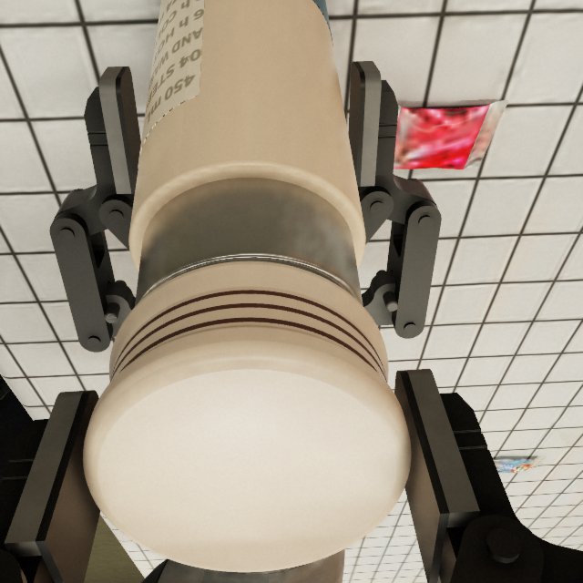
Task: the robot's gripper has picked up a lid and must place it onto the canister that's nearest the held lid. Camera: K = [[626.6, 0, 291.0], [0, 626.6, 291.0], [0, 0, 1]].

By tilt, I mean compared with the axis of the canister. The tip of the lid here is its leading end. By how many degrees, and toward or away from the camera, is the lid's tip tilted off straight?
18.7 degrees, away from the camera.
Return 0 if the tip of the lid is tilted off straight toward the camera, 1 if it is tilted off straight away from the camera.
1
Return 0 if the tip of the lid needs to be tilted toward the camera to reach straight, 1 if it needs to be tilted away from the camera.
0
